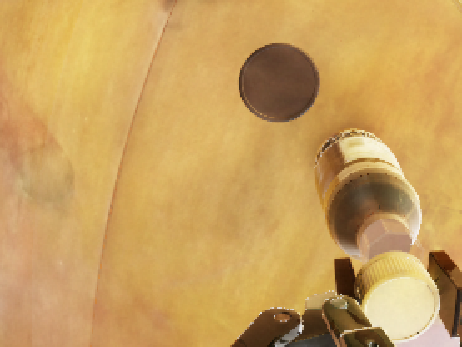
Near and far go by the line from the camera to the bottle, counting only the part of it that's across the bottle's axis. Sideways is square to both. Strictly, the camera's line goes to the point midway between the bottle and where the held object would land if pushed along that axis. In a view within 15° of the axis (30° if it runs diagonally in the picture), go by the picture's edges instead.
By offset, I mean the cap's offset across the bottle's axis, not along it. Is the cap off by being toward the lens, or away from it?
Away from the lens, 7.6 mm.
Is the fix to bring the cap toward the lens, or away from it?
Toward the lens, 7.6 mm.
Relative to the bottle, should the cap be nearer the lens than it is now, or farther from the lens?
Nearer
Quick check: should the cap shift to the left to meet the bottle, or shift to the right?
It should shift to the right.
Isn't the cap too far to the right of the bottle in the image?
No
